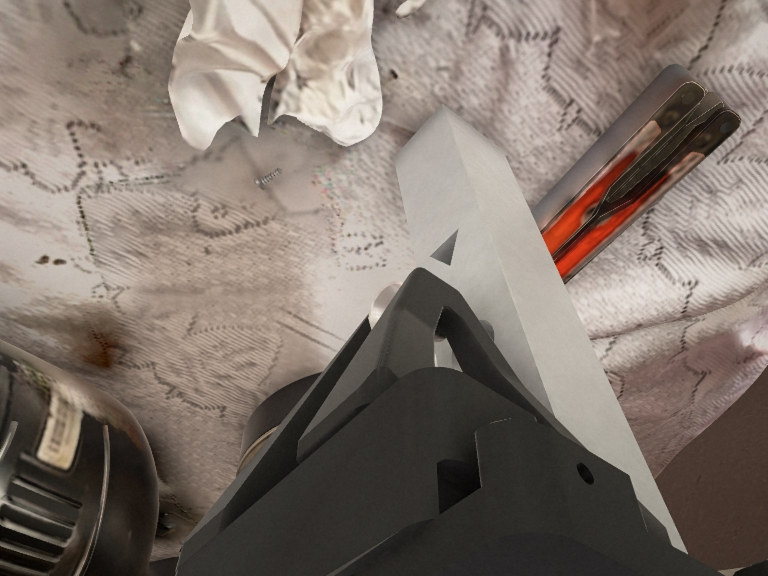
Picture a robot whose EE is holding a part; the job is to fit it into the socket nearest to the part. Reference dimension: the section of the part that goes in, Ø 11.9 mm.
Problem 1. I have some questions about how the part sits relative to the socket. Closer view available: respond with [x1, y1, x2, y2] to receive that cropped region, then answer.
[410, 270, 530, 390]
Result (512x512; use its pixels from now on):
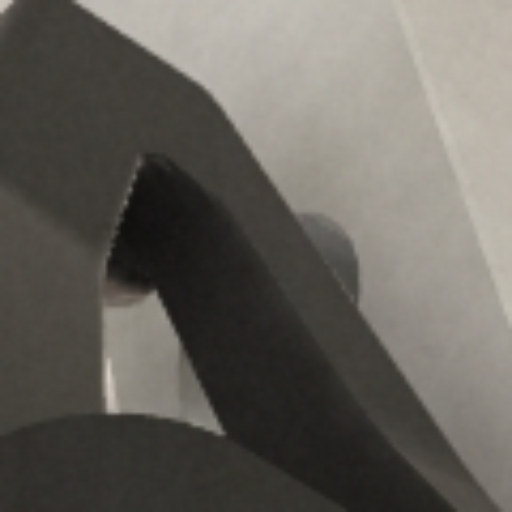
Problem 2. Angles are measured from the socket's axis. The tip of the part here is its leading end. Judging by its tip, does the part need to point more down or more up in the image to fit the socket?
down
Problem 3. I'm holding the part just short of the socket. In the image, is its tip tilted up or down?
Up
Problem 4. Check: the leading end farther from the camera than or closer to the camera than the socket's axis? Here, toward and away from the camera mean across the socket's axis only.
closer
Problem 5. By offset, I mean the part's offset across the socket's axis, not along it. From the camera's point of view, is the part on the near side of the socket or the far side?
The near side.
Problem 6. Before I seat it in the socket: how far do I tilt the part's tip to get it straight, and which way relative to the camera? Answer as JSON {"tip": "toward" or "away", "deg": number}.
{"tip": "toward", "deg": 9}
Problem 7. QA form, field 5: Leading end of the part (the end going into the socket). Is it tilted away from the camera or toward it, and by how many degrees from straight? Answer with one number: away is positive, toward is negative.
9°
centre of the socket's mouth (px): (265, 327)
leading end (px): (137, 262)
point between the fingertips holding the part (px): (16, 135)
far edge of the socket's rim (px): (200, 291)
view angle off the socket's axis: 53°
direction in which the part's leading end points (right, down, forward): [0.73, 0.30, 0.61]
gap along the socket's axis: 1.20 cm
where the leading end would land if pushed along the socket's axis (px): (276, 339)
